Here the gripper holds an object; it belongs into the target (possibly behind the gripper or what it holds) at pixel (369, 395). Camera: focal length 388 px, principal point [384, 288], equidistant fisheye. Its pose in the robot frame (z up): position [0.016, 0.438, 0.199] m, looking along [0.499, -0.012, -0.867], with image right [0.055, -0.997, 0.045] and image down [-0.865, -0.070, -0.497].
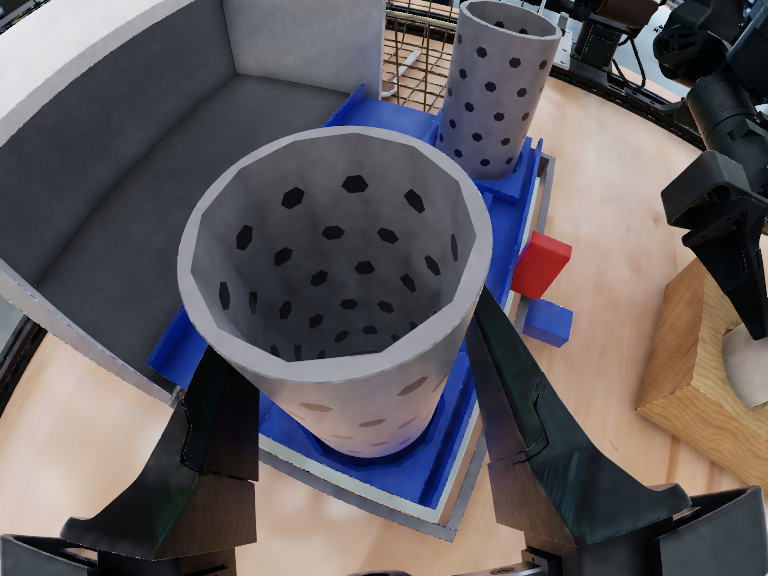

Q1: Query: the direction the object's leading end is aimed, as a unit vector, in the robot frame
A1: [-0.01, -0.08, -1.00]
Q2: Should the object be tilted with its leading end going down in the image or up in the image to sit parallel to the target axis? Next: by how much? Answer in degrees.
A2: 1 degree up
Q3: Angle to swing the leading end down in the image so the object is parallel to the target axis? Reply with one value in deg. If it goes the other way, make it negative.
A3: -1
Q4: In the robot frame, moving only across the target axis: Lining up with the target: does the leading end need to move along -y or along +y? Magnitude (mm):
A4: 0.4 mm -y
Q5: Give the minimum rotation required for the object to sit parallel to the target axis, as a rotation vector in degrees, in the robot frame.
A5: [4, 0, 0]
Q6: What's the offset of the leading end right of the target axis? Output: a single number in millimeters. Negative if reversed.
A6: -0.4
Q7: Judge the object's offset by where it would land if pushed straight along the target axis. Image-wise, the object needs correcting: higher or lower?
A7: Lower
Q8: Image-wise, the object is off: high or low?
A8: High
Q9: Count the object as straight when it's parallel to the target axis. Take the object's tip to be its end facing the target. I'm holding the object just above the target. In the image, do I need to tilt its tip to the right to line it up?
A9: No
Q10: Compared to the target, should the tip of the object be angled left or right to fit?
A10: Left.
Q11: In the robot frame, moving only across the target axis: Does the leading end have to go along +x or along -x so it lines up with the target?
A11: -x
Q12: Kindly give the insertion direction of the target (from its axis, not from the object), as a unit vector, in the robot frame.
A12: [0.00, 0.00, -1.00]
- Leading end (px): [368, 389]
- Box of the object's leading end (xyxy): [301, 328, 436, 457]
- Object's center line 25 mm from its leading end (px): [363, 371]
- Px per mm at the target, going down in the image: 2.2
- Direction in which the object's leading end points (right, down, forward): [0.03, 0.51, 0.86]
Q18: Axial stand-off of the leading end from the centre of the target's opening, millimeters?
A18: Unclear when looking along the axis: about 0 to 12 mm. A look from the side would settle it.
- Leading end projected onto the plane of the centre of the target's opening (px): [368, 393]
